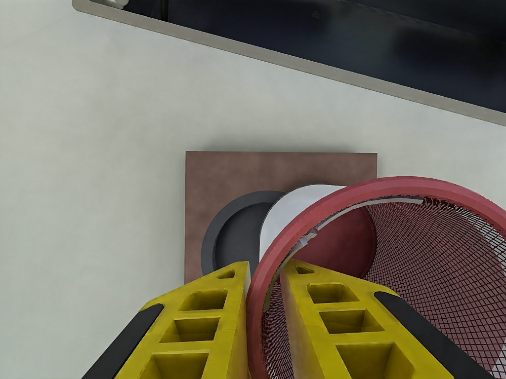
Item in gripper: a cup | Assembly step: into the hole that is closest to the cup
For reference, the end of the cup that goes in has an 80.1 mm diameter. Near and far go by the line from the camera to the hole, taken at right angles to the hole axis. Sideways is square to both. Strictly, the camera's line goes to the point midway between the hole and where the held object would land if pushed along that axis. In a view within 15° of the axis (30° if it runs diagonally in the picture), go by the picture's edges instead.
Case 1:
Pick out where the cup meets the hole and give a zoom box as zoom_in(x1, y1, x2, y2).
zoom_in(180, 69, 490, 379)
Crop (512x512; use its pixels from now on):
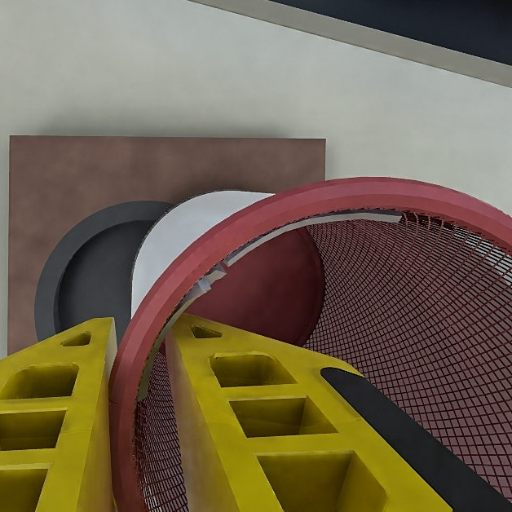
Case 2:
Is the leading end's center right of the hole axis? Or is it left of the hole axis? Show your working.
Leading end at [227, 285], hole at [146, 312]
Gap along the axis ≈ 8.4 mm
Pushed straight in, it lands at [222, 281]
Its miss has a component of 82.4 px right
Scale that way ≈ 2.31 px/mm
Offset = 82.4 / 2.31 = 35.7 mm
So: Right
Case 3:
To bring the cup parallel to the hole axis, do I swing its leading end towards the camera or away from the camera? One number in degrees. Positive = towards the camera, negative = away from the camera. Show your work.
Leading end at [227, 285]
50 mm back along its center line: [270, 333]
If it were straight, that would be at [268, 324]
The difference has a component of 9.4 px away from the camera
At about 3.44 px/mm, that's 9.4 / 3.44 = 2.7 mm
Its rear end leans asin(2.7 / 50) = 3° that way, so its leading end points towards the camera
So: -3
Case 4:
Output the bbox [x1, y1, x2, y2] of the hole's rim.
[53, 219, 239, 405]
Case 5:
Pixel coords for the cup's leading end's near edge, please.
[182, 200]
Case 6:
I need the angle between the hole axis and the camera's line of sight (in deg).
16 degrees
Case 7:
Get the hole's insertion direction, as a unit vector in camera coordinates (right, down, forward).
[0.02, -0.01, 1.00]
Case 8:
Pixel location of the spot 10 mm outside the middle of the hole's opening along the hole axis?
[147, 319]
